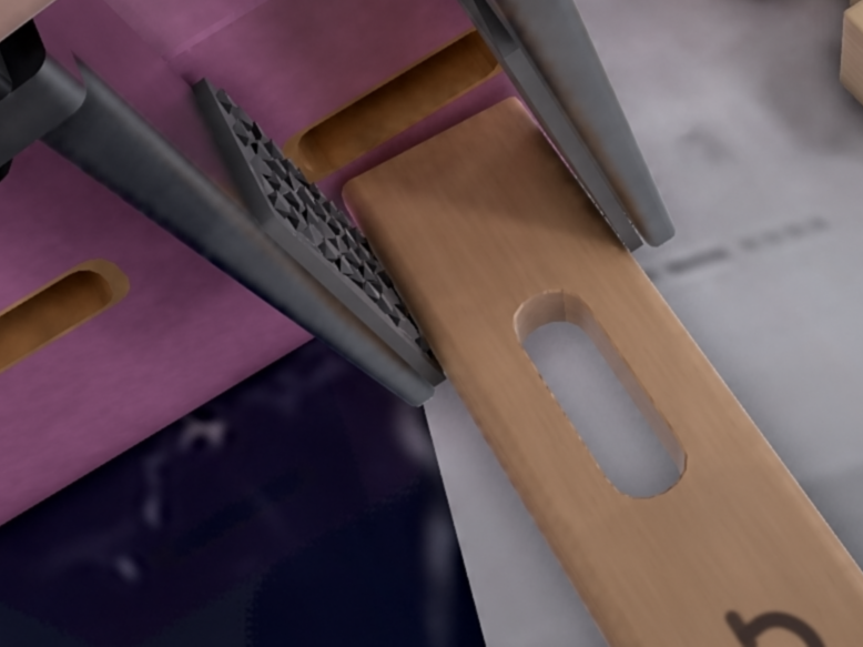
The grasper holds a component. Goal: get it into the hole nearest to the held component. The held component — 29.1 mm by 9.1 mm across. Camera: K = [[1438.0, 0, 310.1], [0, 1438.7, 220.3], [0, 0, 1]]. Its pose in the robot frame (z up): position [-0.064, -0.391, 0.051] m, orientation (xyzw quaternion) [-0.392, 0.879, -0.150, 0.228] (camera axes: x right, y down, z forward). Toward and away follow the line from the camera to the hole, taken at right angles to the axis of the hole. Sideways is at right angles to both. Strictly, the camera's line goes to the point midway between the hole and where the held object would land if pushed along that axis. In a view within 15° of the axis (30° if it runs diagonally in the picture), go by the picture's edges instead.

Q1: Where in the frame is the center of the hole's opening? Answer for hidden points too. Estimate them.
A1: (399, 102)
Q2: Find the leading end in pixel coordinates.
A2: (432, 154)
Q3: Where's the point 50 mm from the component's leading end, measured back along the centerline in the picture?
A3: (618, 434)
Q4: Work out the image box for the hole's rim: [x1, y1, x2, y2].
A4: [298, 29, 499, 172]
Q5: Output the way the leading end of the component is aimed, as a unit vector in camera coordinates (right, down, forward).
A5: [-0.42, -0.73, 0.54]
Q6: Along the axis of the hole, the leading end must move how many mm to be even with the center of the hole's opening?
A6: 2.1 mm
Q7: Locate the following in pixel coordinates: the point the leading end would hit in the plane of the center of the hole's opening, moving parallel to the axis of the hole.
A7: (425, 143)
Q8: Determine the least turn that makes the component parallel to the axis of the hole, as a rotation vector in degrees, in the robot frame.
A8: [0, -1, 0]
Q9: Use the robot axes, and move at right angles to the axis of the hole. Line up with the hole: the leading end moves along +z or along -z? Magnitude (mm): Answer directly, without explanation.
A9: +z, 12.7 mm
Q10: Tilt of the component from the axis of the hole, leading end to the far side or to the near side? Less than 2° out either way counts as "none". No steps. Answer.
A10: none
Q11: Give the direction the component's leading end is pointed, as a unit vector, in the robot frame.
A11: [0.98, -0.20, -0.02]
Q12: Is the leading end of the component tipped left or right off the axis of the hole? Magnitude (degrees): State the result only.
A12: 0°
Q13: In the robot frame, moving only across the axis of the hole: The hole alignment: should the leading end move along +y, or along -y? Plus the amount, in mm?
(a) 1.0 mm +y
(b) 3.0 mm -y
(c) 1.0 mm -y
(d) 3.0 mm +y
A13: a
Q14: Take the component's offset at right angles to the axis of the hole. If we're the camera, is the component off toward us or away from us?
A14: away from us
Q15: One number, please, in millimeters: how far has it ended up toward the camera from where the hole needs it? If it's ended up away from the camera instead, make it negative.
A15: -12.7 mm
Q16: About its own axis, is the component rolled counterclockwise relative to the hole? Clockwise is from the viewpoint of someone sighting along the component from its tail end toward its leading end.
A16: No
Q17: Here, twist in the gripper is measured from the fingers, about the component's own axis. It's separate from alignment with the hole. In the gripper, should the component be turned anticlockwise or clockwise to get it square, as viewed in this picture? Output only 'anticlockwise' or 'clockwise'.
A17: anticlockwise
